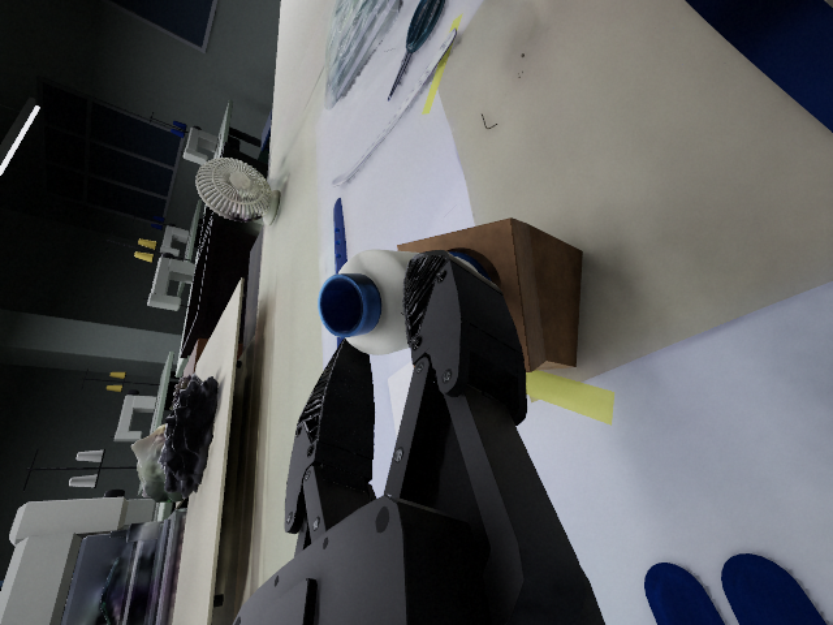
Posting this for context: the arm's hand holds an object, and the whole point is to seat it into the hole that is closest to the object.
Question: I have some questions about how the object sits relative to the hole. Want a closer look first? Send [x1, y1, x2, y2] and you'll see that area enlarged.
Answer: [260, 160, 510, 410]
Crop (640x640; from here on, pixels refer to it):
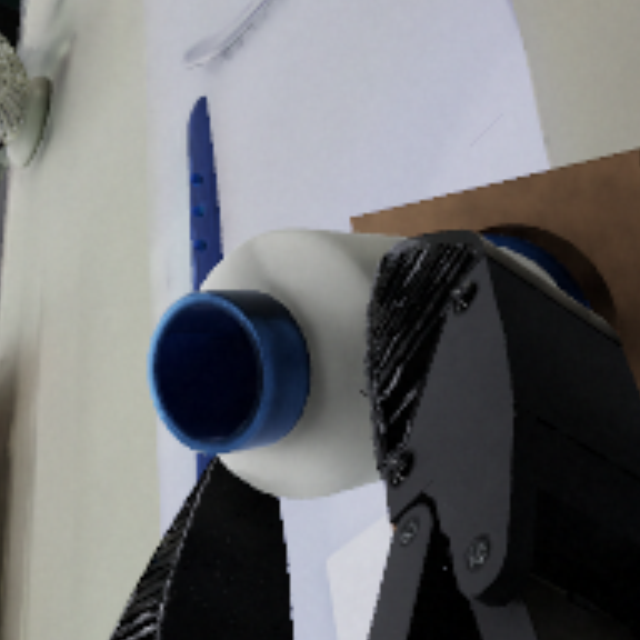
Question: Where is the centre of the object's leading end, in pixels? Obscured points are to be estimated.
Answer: (494, 345)
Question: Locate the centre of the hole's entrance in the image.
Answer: (508, 341)
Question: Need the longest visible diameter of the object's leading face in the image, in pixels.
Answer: 217 px
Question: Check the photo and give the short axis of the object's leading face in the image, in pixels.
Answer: 194 px
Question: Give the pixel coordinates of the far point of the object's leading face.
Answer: (403, 354)
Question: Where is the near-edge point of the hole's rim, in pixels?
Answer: (619, 329)
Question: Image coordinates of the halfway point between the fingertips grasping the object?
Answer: (322, 353)
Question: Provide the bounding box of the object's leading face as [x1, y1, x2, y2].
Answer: [402, 235, 598, 452]
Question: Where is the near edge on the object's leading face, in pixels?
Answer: (597, 334)
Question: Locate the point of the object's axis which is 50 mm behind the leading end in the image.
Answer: (394, 356)
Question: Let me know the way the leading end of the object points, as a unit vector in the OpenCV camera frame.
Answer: [0.53, -0.09, 0.84]
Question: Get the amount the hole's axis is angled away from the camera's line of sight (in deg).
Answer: 26 degrees
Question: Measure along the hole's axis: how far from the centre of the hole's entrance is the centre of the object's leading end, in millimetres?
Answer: 3 mm
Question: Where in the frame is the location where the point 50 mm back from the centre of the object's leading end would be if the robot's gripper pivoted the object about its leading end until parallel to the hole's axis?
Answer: (394, 355)
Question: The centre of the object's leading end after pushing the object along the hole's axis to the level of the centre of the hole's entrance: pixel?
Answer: (499, 344)
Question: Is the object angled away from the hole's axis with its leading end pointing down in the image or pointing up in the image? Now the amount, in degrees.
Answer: 0 degrees
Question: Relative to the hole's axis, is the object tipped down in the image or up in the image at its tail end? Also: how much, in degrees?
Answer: 0 degrees
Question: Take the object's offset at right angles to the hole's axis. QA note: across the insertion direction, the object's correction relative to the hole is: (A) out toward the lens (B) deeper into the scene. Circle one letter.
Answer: A
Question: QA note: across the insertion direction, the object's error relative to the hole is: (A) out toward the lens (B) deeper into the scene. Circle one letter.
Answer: B
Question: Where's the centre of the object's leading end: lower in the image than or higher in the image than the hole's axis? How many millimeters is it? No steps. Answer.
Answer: Lower, 1 mm
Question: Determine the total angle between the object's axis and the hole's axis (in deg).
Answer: 0 degrees
